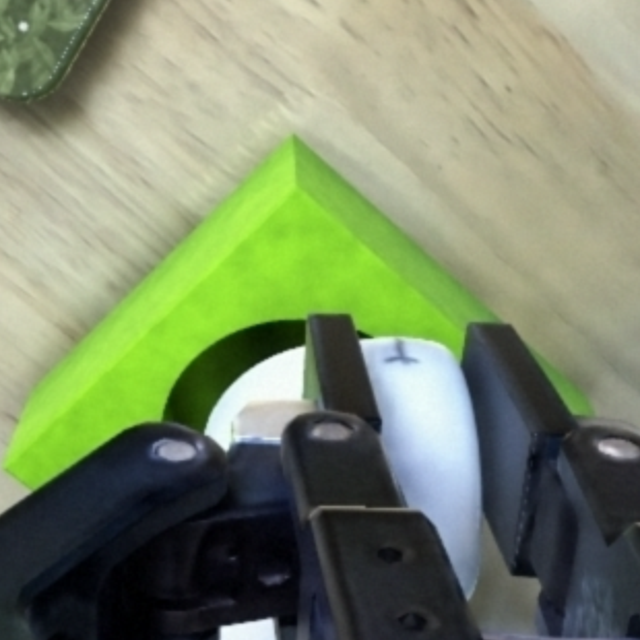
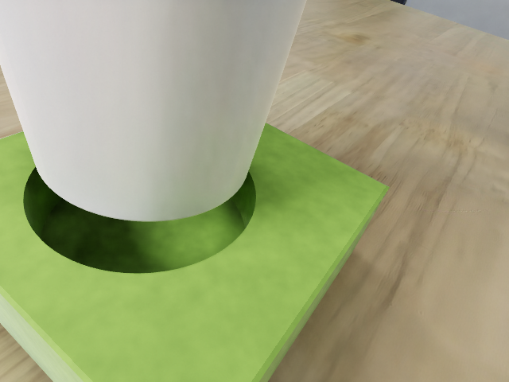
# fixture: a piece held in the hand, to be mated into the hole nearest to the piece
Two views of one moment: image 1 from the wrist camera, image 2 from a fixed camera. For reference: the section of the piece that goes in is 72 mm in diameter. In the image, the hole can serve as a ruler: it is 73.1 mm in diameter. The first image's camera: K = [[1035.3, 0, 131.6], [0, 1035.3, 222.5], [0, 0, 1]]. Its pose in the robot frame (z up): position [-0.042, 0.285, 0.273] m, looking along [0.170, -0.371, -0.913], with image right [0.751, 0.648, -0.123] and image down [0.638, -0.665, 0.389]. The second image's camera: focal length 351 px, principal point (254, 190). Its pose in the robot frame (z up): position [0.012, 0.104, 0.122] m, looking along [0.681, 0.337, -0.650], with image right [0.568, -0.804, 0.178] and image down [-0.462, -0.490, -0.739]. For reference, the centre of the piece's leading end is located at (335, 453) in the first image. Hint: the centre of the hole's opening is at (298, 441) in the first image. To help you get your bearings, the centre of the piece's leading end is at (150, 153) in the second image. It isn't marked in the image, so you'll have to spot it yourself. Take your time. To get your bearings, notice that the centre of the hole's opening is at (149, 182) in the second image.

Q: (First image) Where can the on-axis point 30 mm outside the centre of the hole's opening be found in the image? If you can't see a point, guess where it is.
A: (301, 515)
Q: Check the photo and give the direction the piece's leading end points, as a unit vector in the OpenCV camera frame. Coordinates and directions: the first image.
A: [0.10, -0.42, 0.90]
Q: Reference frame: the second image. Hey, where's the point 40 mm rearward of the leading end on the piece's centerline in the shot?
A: (153, 34)
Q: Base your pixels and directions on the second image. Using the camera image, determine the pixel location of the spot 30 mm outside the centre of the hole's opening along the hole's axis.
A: (147, 102)
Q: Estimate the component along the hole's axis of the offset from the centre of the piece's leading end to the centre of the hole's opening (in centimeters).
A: 0.52 cm
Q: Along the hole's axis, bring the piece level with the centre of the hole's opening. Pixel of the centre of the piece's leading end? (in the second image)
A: (150, 165)
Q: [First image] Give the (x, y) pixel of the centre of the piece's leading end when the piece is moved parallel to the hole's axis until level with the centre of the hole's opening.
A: (334, 441)
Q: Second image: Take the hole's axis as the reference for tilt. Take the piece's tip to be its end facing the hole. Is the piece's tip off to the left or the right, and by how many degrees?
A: The left, 2°
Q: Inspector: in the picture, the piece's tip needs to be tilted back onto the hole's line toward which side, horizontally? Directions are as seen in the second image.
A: Right
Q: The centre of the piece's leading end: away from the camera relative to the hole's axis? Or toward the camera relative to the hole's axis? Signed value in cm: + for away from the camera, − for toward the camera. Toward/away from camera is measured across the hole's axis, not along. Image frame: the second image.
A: 0.93
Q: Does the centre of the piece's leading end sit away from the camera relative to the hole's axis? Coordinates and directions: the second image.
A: yes
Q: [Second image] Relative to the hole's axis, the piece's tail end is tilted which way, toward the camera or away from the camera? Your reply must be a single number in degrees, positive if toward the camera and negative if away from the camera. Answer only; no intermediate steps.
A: -1
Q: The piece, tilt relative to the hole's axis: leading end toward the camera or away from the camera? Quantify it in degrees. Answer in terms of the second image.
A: toward, 1 degree
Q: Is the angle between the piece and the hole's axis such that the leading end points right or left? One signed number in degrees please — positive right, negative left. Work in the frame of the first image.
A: -1
